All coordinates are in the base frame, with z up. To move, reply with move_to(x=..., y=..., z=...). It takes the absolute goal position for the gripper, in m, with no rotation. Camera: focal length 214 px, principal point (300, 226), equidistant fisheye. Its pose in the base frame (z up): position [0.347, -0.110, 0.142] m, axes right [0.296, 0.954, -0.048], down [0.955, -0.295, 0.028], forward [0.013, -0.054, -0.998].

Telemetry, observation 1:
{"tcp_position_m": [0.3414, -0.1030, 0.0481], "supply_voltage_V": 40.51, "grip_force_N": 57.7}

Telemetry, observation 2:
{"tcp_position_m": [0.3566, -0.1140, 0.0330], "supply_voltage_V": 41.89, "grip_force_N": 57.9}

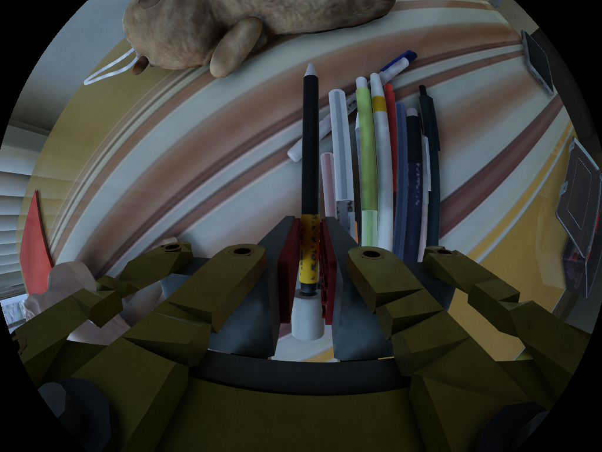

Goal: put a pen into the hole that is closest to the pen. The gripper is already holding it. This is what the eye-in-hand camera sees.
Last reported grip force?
57.9 N

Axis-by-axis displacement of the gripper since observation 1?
[0.0152, -0.0110, -0.0151]

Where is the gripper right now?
[0.3566, -0.1140, 0.0330]
